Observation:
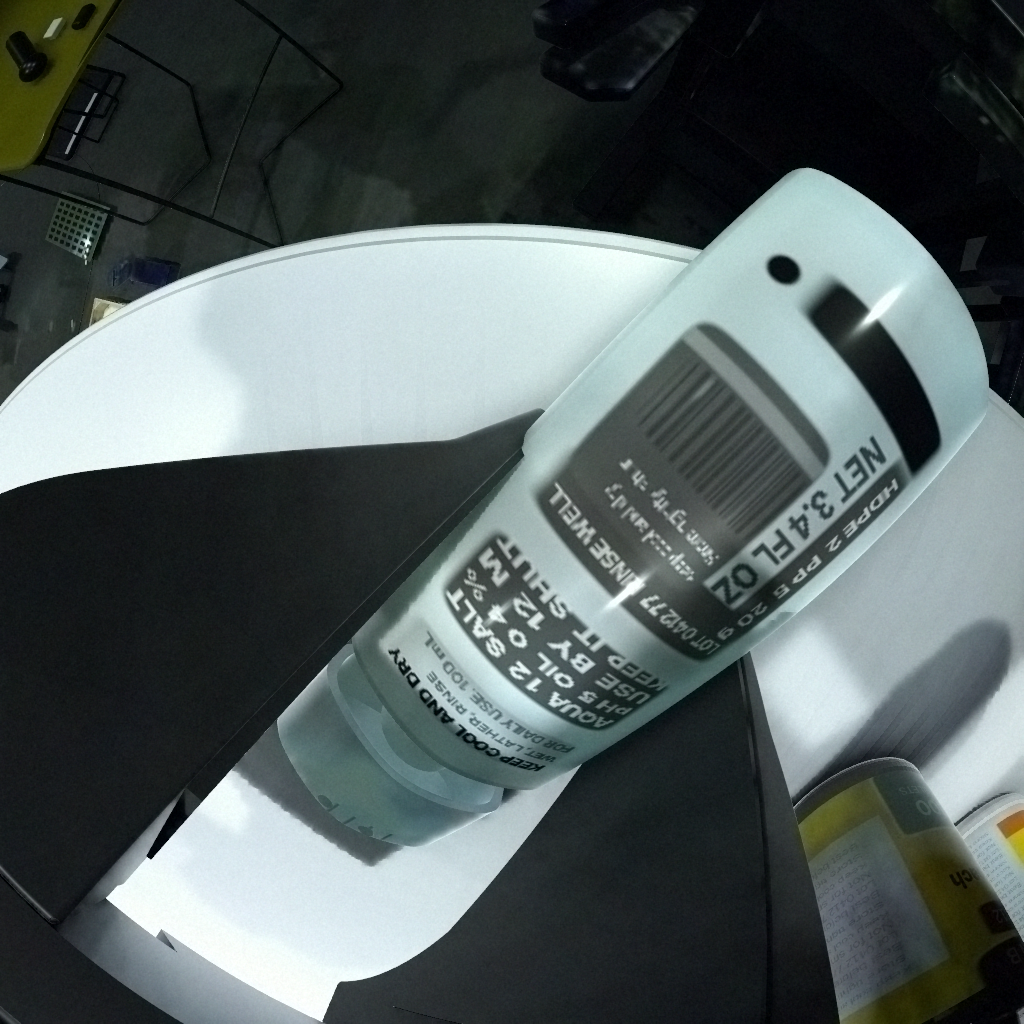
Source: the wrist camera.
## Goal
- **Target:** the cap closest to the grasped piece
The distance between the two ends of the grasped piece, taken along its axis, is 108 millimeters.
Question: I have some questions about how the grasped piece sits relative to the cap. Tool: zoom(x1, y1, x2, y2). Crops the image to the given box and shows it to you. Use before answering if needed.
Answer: zoom(180, 400, 740, 960)
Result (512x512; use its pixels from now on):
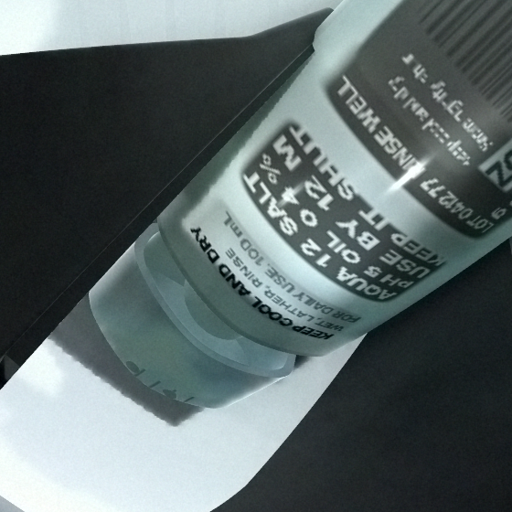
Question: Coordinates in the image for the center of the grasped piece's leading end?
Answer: (219, 301)
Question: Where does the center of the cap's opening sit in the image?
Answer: (220, 303)
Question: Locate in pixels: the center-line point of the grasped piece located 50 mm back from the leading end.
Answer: (399, 157)
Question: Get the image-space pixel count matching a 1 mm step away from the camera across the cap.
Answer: 2.9
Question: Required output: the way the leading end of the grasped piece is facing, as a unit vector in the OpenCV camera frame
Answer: [-0.65, 0.66, 0.37]
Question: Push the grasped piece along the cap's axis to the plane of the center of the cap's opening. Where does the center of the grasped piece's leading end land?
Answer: (213, 306)
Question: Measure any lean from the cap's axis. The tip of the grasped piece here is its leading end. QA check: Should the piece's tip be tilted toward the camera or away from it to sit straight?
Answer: The tip should be tilted 6° toward the camera.
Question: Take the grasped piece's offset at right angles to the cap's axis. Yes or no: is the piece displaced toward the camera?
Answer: Yes
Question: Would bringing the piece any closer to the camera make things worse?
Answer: Yes
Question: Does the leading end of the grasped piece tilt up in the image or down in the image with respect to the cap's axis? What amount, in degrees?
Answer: 0 deg
